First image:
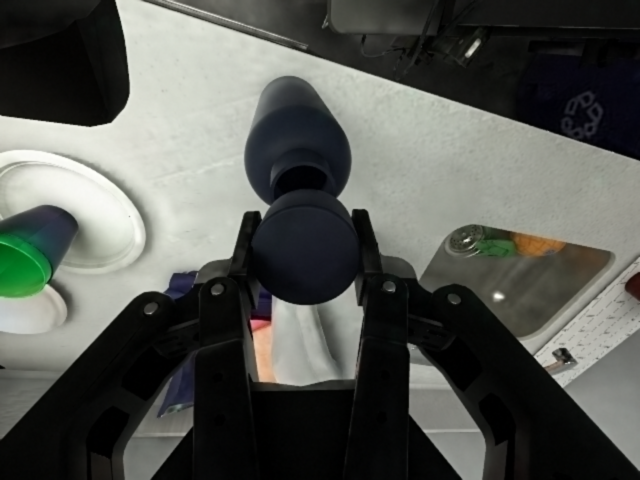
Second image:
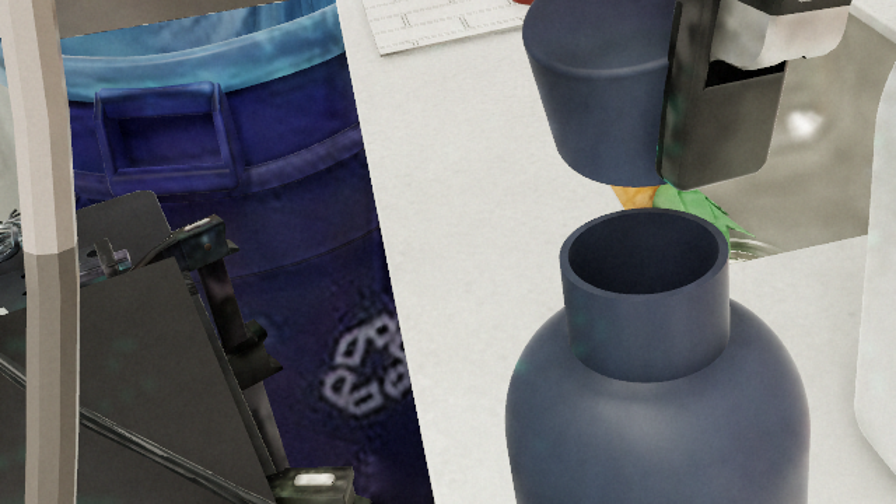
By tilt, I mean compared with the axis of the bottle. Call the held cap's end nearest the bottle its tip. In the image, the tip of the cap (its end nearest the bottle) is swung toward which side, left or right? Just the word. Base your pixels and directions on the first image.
right

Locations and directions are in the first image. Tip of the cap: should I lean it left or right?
Left.

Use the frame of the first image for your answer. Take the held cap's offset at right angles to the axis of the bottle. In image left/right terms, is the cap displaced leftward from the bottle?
Yes

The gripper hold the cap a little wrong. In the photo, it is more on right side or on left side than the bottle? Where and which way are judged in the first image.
Left side

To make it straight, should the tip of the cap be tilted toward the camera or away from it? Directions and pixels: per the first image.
The tip should be tilted 14° toward the camera.

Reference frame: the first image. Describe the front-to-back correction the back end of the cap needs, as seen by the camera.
Leaning away from the camera

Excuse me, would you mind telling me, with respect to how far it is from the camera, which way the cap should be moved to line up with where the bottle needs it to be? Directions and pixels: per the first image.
Nearer the camera
